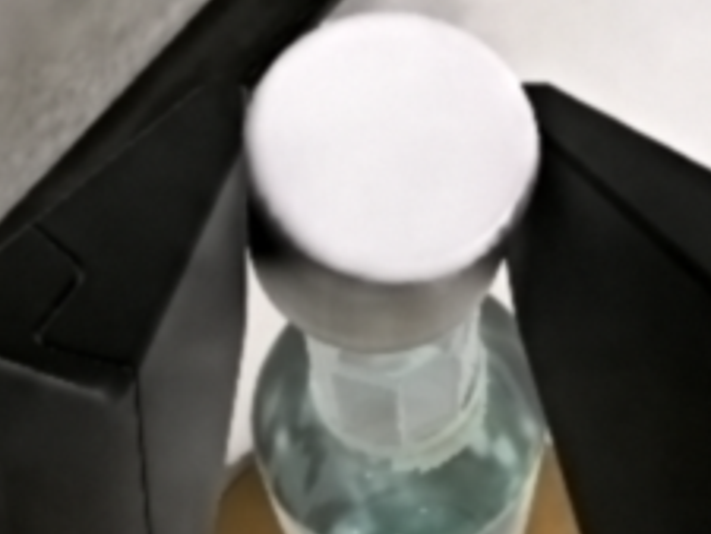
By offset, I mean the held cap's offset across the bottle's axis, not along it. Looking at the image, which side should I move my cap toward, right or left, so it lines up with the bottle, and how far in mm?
Right, 0.8 mm

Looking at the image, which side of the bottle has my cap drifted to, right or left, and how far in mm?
Left, 0.8 mm

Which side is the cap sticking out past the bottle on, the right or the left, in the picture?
left

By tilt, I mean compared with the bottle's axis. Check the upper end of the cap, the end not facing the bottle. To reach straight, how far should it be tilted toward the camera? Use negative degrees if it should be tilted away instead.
-10.0°

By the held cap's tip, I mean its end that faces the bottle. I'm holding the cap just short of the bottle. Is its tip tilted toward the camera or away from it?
Away from the camera.

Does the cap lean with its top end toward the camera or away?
toward

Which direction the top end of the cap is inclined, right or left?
It is inclined to the right.

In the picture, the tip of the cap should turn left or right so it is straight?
right
